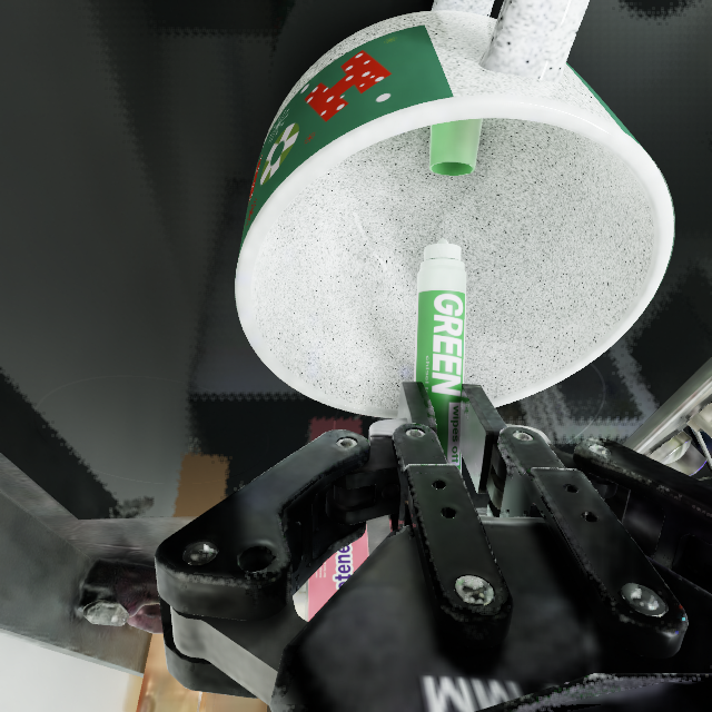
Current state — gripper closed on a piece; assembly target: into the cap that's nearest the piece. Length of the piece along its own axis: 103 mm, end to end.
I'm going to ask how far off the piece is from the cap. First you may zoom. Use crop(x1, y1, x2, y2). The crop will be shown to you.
crop(300, 130, 560, 390)
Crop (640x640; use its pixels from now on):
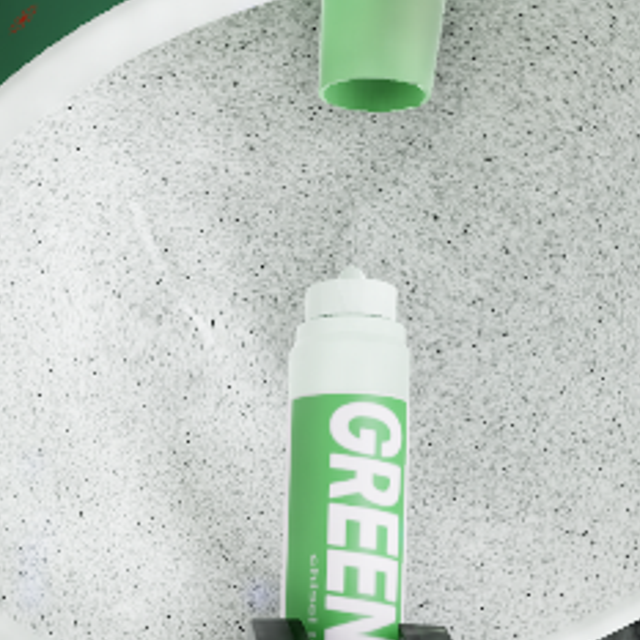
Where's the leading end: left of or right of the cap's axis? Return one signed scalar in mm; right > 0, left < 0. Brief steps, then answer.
Leading end at (351, 266), cap at (374, 95)
Gap along the axis ≈ 22.7 mm
Pushed straight in, it lands at (366, 113)
Its miss has a component of 6.1 px left
Scale that way ≈ 6.97 px/mm
Offset = 6.1 / 6.97 = 0.9 mm
Answer: -0.9
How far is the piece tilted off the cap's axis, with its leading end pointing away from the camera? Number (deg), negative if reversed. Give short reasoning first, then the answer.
If it were straight, the piece would be seen about 80° from end-on
It's seen about 73° from end-on
Its rear end leans 80 - 73 = 7° toward the camera, so its leading end points away from the camera
Answer: 7
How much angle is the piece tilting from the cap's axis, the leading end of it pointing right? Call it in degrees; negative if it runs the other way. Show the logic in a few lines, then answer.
Leading end at (351, 266)
50 mm back along its center line: (341, 597)
If it were straight, that would be at (320, 594)
The difference has a component of 20.6 px right
At about 6.7 px/mm, that's 20.6 / 6.7 = 3.1 mm
Its rear end leans asin(3.1 / 50) = 4° that way, so its leading end points left
Answer: -4
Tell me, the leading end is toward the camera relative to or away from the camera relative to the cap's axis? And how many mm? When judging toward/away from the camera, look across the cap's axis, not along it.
8.5 mm away
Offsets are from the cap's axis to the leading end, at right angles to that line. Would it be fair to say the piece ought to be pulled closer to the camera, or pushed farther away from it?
pulled
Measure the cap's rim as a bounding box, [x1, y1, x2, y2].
[323, 78, 426, 111]
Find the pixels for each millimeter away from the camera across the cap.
2.3
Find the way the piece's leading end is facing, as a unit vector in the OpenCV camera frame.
[0.04, -1.00, 0.05]
